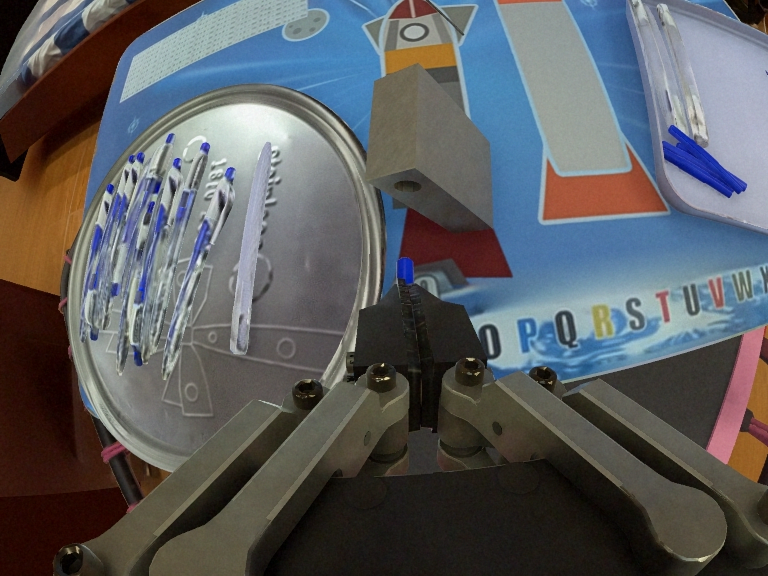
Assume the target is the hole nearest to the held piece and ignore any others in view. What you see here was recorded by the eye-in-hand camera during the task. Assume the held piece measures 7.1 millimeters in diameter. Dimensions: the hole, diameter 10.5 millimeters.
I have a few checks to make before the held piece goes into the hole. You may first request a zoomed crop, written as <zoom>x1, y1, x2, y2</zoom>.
<zoom>340, 160, 470, 290</zoom>
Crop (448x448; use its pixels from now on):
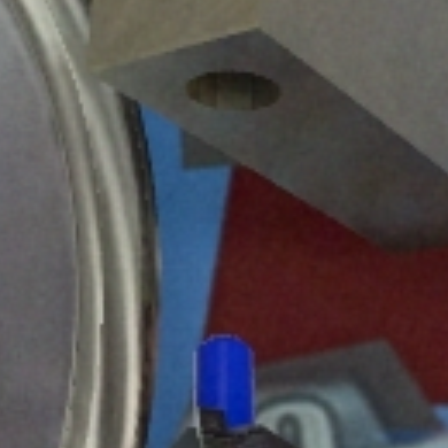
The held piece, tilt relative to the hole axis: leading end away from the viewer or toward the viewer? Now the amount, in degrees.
9.9° away
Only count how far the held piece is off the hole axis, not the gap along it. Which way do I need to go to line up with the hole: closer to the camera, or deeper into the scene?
Closer to the camera.
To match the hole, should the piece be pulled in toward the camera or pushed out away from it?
Pulled in
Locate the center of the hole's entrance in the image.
(233, 91)
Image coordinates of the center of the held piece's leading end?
(223, 342)
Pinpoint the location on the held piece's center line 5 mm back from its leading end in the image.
(223, 386)
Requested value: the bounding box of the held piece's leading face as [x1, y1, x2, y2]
[194, 330, 251, 353]
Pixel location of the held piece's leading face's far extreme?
(222, 353)
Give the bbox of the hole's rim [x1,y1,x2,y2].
[185, 70, 281, 110]
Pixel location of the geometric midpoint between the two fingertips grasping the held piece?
(223, 444)
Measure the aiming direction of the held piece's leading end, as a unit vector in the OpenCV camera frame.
[0.01, -0.94, 0.33]
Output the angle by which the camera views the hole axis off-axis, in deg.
65.4
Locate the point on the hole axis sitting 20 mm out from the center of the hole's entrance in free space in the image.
(225, 265)
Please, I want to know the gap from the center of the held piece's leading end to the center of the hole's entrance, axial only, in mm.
28
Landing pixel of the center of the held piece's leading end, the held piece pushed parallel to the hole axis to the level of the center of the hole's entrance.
(234, 99)
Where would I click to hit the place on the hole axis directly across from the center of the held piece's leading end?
(221, 336)
